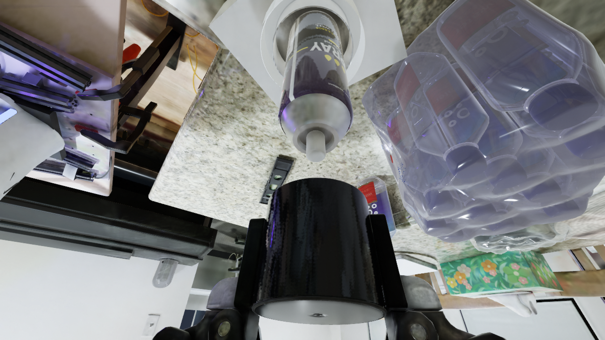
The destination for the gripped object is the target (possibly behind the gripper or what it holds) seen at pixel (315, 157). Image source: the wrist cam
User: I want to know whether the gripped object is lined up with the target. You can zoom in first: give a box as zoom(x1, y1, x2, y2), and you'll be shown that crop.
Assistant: zoom(240, 100, 460, 320)
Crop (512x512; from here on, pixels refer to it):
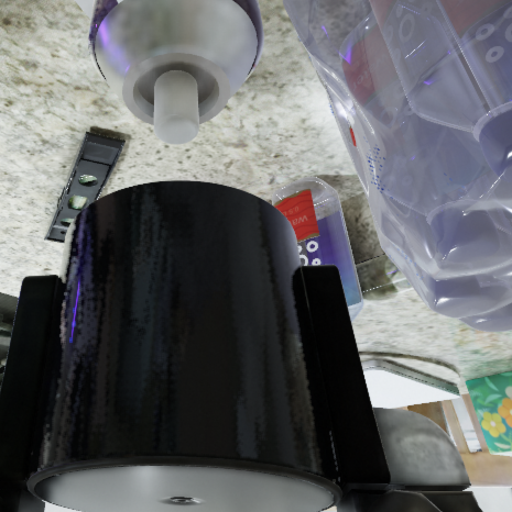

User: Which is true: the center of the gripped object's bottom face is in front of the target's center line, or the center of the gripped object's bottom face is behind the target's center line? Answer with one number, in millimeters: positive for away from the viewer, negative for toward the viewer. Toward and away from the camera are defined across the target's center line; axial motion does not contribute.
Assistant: 3.2

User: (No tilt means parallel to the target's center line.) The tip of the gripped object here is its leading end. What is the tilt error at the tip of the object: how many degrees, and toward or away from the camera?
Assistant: 6° away from the camera

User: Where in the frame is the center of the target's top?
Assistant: [176, 132]

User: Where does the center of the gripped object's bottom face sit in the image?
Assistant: [179, 253]

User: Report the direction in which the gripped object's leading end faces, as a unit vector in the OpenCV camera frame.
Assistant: [0.04, -0.74, 0.67]

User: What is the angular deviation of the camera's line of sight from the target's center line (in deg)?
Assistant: 50°

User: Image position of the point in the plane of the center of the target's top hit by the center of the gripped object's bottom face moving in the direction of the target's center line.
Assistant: [177, 140]

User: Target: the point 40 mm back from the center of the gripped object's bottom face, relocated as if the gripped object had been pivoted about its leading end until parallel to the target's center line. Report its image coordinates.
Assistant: [182, 454]

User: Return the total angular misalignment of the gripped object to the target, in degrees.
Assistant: 6°
